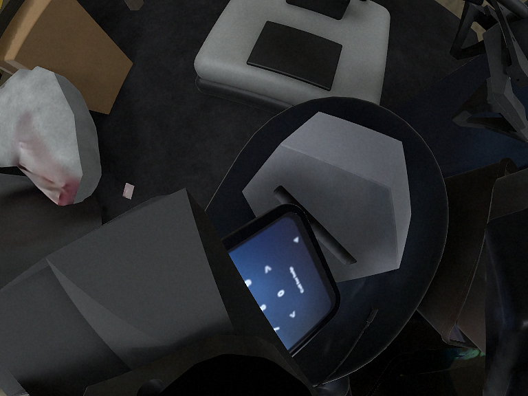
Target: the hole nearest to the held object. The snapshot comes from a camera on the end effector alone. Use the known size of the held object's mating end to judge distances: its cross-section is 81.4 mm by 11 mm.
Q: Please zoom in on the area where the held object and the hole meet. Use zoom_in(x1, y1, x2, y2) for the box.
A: zoom_in(210, 100, 490, 380)
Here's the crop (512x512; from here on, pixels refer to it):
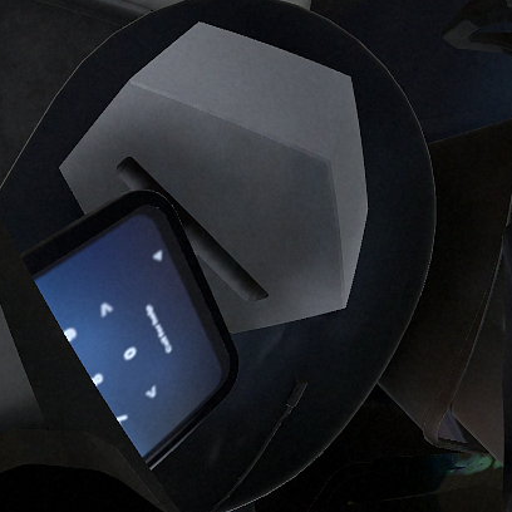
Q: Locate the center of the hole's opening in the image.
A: (194, 235)
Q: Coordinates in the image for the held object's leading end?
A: (201, 284)
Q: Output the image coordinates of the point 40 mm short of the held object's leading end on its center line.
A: (112, 359)
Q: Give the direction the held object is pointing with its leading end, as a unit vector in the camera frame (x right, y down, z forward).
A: [0.76, -0.43, 0.49]
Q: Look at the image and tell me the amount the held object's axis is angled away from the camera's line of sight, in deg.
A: 57.5°
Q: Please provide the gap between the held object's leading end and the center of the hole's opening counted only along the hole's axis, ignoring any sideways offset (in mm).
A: 29.8 mm
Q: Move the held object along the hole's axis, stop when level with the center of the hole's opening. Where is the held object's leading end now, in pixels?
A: (234, 225)
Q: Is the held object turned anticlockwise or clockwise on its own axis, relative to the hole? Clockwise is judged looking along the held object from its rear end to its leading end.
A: Clockwise
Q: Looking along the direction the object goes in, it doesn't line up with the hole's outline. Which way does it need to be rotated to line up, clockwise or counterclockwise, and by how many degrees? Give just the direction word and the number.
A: counterclockwise 14.8
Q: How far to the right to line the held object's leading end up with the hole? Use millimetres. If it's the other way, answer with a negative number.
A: -11.9
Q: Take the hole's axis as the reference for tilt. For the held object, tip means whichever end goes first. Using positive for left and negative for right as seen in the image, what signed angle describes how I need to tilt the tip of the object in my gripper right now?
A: 15.5°
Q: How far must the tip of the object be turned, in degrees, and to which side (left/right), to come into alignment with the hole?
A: 15.5 degrees, left
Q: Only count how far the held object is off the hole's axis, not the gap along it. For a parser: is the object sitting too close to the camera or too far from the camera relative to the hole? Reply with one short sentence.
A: It is too close to the camera.
